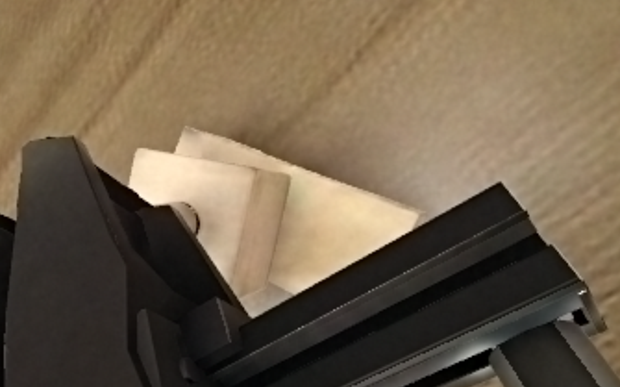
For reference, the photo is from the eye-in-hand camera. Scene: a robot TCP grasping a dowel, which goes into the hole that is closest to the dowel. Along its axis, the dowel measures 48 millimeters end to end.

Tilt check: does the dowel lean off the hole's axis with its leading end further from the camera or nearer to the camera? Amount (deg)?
3° further
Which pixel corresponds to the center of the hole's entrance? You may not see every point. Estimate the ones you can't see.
x=178, y=224
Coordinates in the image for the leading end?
x=177, y=223
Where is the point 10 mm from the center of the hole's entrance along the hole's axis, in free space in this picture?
x=158, y=225
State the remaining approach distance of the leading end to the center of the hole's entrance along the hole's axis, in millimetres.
1.6 mm
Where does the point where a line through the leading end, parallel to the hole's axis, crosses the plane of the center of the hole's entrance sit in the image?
x=180, y=222
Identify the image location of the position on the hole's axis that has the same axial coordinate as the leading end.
x=175, y=224
